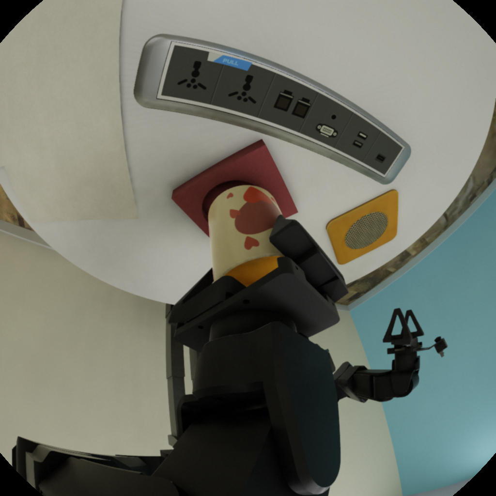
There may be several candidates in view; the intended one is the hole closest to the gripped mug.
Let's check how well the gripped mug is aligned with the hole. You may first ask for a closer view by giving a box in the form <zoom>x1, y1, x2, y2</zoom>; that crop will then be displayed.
<zoom>160, 120, 350, 310</zoom>
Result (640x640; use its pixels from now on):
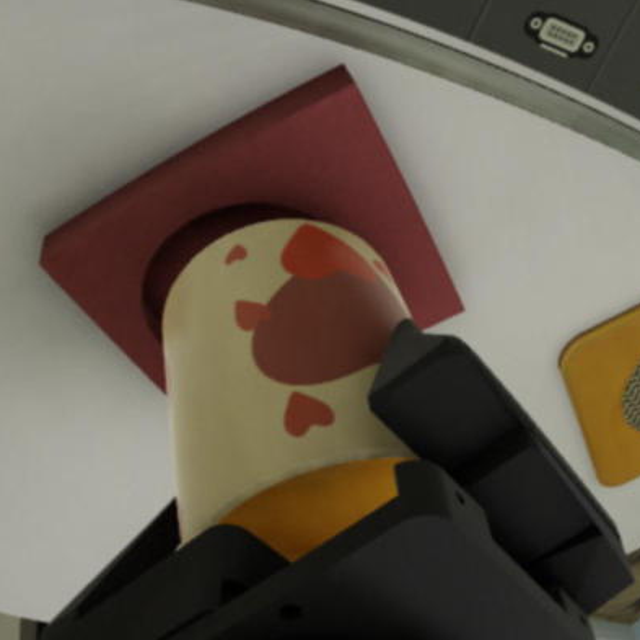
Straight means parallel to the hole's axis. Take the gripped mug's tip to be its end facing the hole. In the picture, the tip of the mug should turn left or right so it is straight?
right
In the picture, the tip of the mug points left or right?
left
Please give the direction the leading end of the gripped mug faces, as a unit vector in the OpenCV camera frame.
[-0.19, -0.74, 0.65]
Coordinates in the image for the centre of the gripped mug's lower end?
(279,314)
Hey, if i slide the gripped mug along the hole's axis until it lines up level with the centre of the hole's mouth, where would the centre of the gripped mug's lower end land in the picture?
(268,269)
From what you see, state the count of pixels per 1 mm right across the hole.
2.6
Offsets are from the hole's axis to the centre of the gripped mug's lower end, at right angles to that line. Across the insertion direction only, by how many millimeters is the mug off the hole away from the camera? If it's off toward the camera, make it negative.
-10.2 mm
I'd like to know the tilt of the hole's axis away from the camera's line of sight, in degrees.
38
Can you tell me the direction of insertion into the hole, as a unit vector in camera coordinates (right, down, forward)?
[-0.16, -0.74, 0.66]
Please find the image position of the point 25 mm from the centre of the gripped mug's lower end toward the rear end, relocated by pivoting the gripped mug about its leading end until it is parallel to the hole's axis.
(290,363)
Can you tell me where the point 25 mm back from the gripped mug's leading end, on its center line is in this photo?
(292,363)
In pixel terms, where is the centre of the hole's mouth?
(248,295)
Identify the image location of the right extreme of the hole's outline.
(353,274)
